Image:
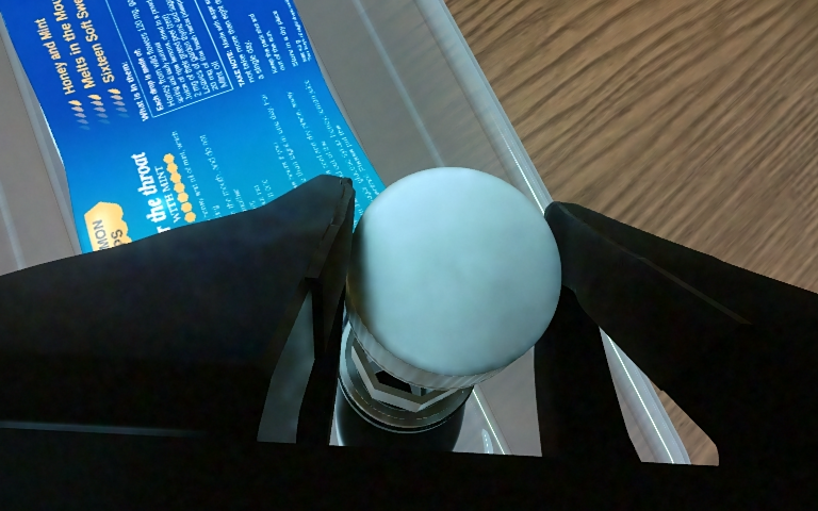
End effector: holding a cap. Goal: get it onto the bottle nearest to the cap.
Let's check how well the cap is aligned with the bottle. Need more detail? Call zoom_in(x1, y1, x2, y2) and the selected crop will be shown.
zoom_in(250, 170, 580, 500)
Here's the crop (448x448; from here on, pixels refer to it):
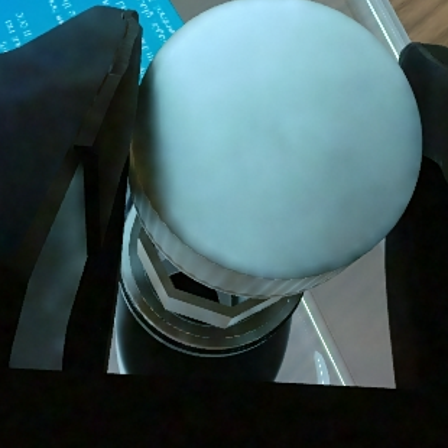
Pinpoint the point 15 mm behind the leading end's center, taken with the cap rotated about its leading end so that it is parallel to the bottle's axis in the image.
(278, 123)
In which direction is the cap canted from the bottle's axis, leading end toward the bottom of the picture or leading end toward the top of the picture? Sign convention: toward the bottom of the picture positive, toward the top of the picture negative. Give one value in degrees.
-3
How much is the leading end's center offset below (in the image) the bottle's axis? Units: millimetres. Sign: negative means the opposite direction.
-1.2
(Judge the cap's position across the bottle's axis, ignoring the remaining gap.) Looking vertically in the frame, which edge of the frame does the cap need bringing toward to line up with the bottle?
The bottom edge
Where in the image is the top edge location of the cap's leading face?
(258, 42)
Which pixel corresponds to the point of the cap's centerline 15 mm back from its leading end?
(278, 131)
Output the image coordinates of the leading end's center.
(259, 165)
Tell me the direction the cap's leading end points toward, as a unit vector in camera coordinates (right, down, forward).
[-0.08, 0.28, 0.96]
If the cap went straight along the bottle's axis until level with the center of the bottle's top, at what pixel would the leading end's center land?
(232, 223)
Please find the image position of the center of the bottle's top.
(224, 231)
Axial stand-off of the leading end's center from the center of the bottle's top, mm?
Can't tell exactly when looking along the axis: probably 22 to 36 mm. A look from the side would settle it.
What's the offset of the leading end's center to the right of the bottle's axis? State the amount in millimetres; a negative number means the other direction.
1.1
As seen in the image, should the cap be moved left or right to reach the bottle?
Left
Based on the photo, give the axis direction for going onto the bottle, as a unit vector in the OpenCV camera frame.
[-0.08, 0.33, 0.94]
